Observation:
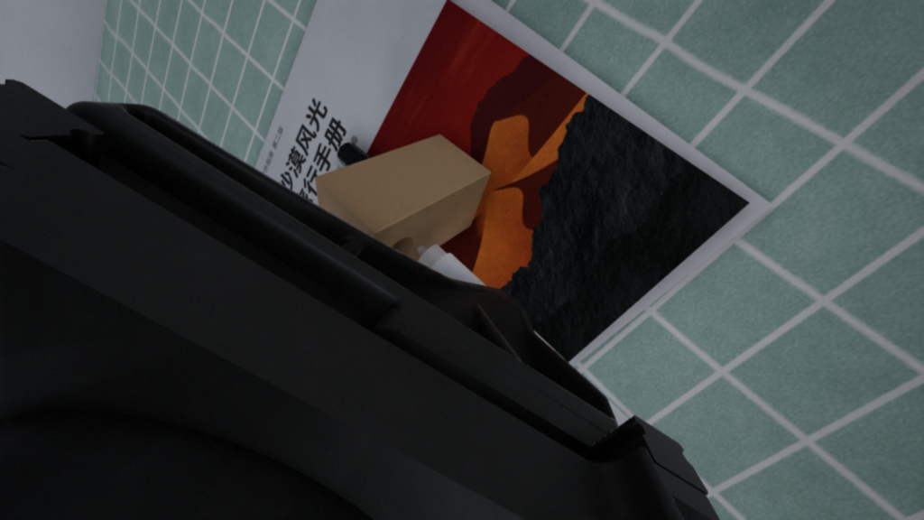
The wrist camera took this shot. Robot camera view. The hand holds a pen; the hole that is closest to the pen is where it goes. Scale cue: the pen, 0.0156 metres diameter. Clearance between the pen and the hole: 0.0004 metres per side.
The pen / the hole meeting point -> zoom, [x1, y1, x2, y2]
[370, 210, 470, 310]
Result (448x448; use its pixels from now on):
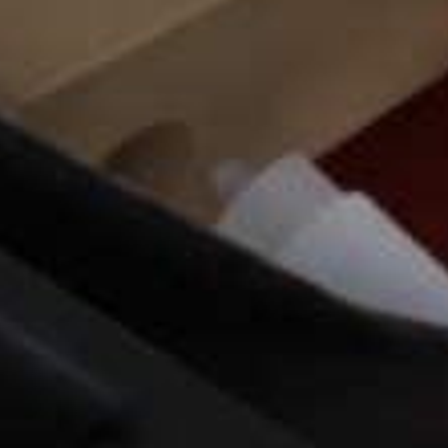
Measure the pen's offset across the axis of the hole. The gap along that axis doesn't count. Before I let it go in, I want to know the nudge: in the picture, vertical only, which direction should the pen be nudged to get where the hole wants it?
Down
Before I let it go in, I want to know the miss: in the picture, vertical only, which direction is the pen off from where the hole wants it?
Up
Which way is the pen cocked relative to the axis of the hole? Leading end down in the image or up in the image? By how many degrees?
up, 1 degree
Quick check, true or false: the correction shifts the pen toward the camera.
True
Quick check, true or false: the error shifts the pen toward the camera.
False
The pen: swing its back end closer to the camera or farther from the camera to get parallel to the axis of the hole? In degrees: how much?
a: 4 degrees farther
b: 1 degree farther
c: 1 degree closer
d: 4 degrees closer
d
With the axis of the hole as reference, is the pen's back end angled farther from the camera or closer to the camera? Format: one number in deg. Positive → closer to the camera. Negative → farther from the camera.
-4
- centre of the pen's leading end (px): [216, 163]
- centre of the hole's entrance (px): [130, 187]
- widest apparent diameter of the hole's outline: 170 px
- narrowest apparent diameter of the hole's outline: 74 px
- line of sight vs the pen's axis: 70 degrees
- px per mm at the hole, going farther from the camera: 4.5
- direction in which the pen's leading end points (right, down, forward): [-0.72, -0.66, 0.22]
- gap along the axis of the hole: 3 mm
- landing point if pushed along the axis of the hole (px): [195, 143]
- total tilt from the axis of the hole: 4 degrees
